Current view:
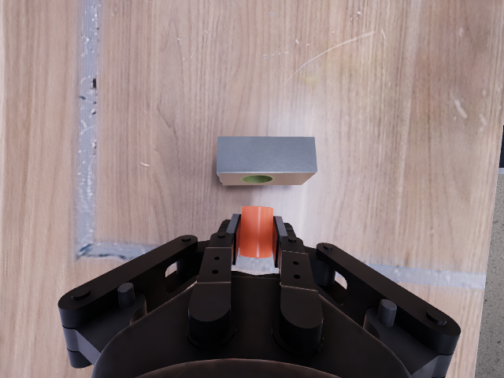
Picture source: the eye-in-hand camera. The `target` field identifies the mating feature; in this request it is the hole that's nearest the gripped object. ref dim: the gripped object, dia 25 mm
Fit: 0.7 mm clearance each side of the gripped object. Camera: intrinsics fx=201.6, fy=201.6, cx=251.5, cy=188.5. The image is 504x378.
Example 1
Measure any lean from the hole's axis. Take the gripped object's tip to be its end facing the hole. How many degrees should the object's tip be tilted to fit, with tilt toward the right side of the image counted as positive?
-4°
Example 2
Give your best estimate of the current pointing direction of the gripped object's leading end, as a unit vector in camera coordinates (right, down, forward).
[0.05, -0.98, 0.18]
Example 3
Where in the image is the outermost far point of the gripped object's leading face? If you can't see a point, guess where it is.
(257, 209)
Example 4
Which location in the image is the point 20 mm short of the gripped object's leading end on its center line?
(256, 233)
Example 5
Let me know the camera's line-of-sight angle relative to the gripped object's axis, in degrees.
85
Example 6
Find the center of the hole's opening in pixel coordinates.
(257, 179)
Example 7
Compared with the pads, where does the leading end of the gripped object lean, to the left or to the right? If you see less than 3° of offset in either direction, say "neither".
neither
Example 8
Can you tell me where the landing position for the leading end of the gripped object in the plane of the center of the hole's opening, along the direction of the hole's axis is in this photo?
(256, 175)
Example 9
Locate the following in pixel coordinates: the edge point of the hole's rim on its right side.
(272, 179)
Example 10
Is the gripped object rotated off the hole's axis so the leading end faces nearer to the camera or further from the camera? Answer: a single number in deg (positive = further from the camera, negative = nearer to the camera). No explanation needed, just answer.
-1
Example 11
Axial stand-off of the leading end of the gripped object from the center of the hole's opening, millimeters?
26 mm
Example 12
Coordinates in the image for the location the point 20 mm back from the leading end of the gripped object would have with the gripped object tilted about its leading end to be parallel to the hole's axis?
(258, 234)
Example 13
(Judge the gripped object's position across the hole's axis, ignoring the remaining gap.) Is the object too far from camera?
No
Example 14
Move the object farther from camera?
Yes
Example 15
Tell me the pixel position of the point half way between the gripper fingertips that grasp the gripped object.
(256, 230)
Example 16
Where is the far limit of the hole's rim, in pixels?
(257, 183)
